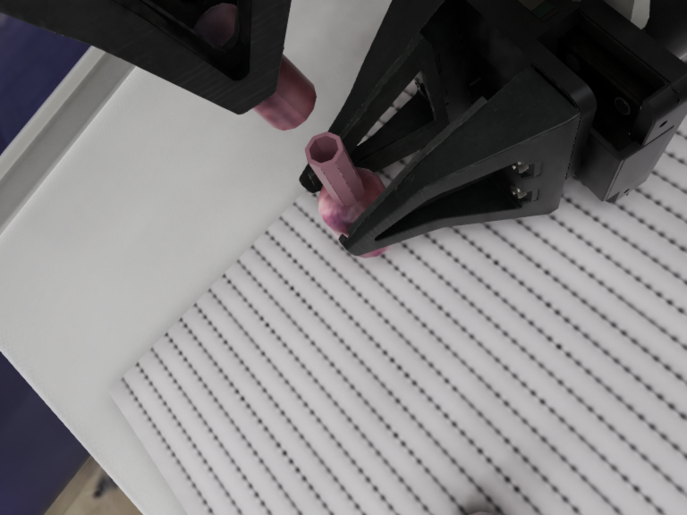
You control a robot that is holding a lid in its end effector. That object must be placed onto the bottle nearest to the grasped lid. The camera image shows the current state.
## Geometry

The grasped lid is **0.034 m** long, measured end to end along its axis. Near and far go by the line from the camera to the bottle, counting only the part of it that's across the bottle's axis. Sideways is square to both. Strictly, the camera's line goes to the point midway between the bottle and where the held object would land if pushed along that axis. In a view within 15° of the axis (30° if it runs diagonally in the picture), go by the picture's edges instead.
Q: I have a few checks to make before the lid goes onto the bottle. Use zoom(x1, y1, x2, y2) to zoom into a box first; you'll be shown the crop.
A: zoom(140, 0, 390, 250)
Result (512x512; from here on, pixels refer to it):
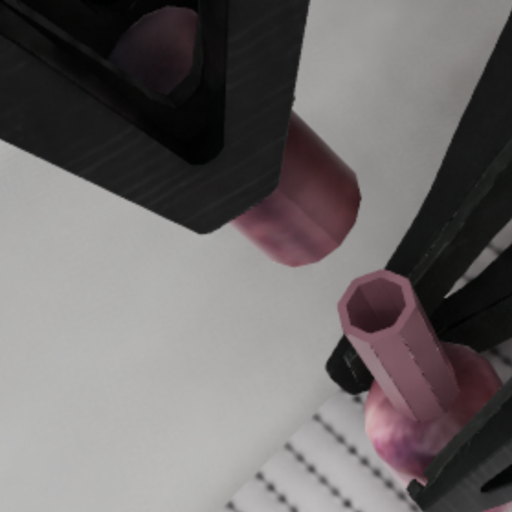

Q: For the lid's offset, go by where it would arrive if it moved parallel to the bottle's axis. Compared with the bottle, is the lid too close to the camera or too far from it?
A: Too far

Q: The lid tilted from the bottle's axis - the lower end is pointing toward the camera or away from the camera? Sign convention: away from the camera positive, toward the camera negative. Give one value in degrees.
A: 1

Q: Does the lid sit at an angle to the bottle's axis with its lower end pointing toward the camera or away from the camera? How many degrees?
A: Away, 1°

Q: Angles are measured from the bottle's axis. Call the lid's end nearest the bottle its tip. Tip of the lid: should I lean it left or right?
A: Left.

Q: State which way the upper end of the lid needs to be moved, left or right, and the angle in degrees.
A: Right, 11 degrees

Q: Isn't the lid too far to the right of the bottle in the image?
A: No
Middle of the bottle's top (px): [375, 304]
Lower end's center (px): [311, 215]
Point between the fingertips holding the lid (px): [191, 136]
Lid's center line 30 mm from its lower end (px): [170, 83]
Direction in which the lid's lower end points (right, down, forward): [0.42, 0.20, 0.89]
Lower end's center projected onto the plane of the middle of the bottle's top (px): [348, 276]
